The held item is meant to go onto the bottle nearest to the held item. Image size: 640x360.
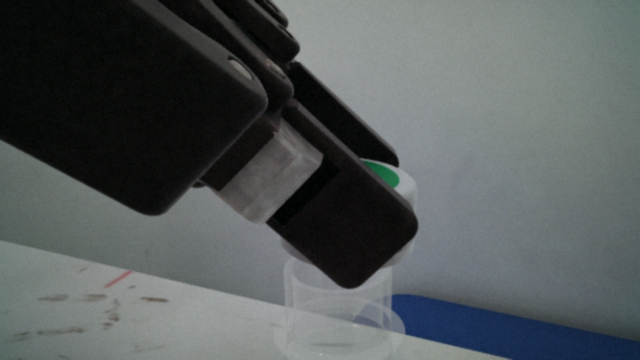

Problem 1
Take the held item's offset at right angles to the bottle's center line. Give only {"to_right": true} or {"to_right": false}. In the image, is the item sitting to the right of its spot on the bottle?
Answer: {"to_right": true}
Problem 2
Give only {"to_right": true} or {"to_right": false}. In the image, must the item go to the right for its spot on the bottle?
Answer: {"to_right": false}
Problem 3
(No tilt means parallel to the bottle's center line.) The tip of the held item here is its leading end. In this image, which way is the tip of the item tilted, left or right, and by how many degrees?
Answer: Left, 5 degrees
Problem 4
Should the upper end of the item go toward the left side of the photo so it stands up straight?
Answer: Yes
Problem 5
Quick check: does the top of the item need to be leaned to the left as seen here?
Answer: Yes.
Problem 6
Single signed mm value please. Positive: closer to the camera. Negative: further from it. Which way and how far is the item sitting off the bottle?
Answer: -6
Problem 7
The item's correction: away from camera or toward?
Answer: Toward the camera.
